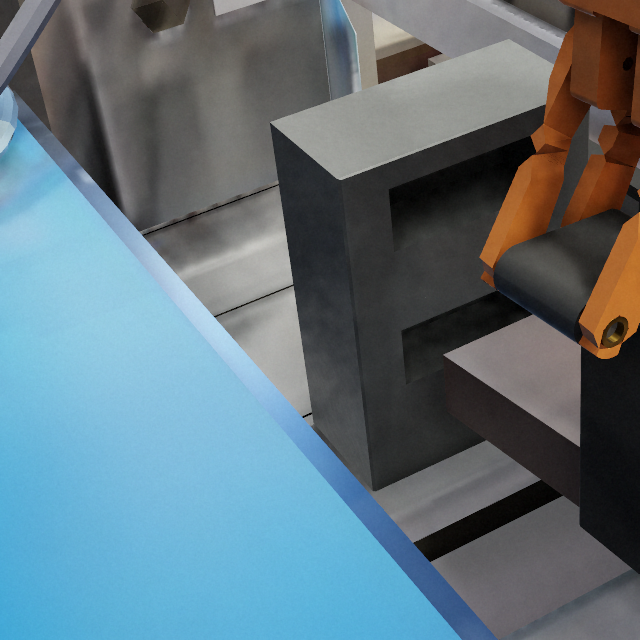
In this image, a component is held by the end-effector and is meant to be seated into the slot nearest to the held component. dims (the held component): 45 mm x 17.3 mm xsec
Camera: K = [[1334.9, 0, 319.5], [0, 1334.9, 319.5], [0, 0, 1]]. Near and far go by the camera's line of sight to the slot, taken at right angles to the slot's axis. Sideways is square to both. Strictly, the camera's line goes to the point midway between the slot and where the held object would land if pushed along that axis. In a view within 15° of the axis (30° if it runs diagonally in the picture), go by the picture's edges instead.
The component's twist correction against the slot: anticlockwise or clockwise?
The twist correction is anticlockwise.

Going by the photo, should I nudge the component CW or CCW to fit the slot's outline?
Nudge it 3° CCW.

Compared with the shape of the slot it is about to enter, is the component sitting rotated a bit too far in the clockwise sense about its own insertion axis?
Yes

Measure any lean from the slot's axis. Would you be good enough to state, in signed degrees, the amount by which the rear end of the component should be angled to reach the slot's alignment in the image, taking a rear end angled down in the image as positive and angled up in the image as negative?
+7°

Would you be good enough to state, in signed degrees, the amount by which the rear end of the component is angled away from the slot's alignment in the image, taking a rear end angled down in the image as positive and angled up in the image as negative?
-7°

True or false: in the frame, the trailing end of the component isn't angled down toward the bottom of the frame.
True

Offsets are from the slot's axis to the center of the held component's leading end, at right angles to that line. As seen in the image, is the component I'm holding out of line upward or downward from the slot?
upward

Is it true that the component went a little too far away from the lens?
Yes

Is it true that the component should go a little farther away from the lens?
No
